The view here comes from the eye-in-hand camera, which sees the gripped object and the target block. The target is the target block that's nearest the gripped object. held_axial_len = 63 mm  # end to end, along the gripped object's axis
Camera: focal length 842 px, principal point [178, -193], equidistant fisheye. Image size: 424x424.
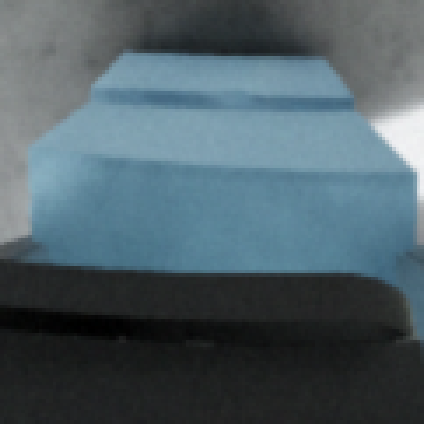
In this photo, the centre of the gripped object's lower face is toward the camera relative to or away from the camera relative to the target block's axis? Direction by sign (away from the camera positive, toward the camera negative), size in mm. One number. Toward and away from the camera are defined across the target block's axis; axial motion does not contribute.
+1
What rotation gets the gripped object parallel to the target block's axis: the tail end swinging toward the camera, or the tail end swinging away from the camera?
away
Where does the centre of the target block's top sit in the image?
[218, 226]
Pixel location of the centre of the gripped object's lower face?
[218, 234]
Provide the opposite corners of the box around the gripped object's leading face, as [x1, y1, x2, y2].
[82, 102, 359, 350]
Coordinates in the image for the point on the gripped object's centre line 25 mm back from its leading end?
[216, 268]
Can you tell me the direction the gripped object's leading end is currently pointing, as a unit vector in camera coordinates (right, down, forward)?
[0.06, 0.22, 0.97]
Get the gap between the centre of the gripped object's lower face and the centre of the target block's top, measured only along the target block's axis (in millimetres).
3 mm
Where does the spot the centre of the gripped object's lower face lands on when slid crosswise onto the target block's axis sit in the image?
[217, 230]
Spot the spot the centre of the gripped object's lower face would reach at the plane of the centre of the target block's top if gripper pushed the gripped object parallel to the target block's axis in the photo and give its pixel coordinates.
[218, 230]
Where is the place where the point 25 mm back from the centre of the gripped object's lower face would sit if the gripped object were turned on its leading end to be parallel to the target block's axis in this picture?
[215, 277]
